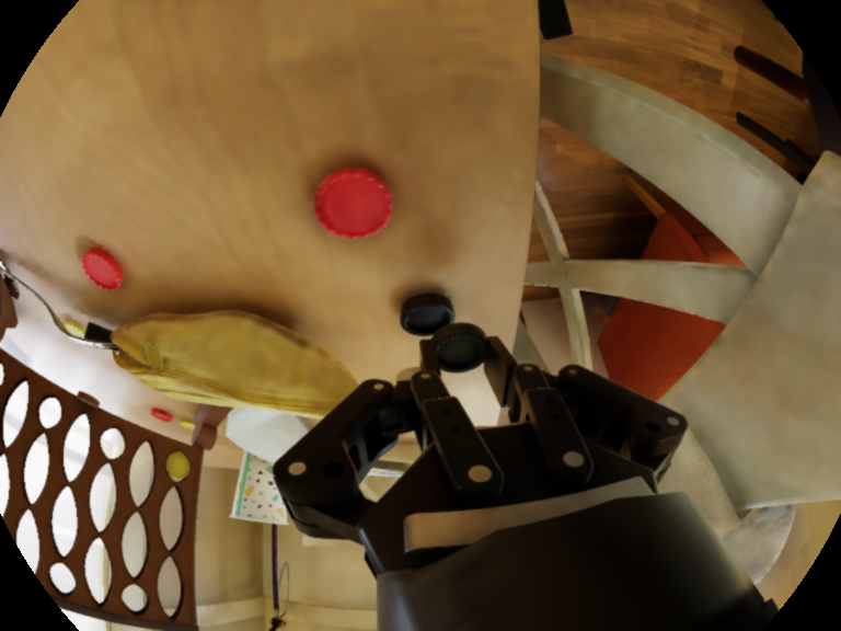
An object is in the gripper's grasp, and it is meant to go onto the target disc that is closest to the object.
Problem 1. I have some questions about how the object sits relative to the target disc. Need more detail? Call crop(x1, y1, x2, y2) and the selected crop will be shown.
crop(370, 250, 560, 440)
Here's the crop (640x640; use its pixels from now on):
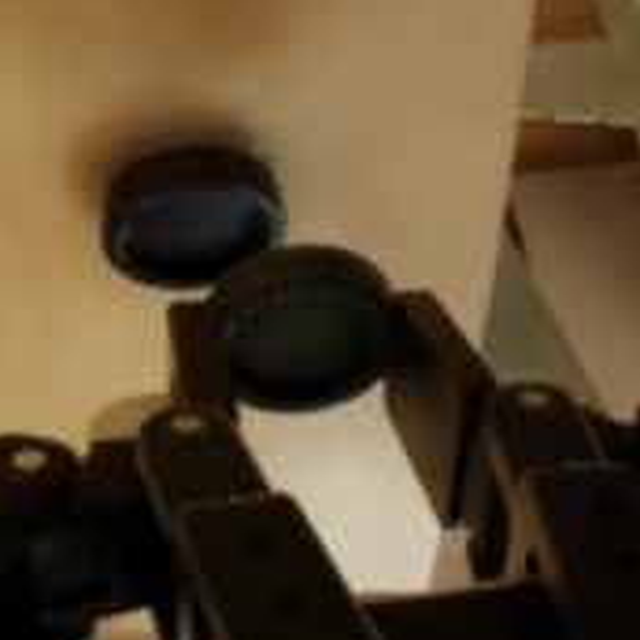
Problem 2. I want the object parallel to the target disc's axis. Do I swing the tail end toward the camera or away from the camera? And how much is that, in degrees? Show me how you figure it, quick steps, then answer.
If it were straight, the object would be seen about 58° from end-on
It's seen about 45° from end-on
Its tail end leans 58 - 45 = 13° toward the camera, so its leading end points away from the camera
Answer: away, 13°
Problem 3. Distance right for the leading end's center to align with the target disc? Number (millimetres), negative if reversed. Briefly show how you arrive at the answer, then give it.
Leading end at (298, 316), target disc at (195, 239)
Gap along the axis ≈ 17.2 mm
Pushed straight on, it lands at (282, 232)
Its miss has a component of 87.6 px right
Scale that way ≈ 5.95 px/mm
Offset = 87.6 / 5.95 = 14.7 mm
Answer: -14.7
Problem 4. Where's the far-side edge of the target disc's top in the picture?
(206, 290)
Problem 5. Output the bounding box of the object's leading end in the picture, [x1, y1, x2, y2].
[200, 242, 395, 382]
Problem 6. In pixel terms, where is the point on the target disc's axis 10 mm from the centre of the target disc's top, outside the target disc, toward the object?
(201, 287)
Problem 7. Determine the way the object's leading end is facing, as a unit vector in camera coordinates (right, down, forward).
[-0.03, -0.63, 0.77]
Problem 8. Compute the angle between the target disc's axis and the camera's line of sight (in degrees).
53°
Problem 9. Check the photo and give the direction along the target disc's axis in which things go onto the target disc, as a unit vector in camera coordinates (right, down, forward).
[-0.09, -0.78, 0.62]
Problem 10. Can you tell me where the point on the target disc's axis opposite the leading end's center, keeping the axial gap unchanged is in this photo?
(205, 324)
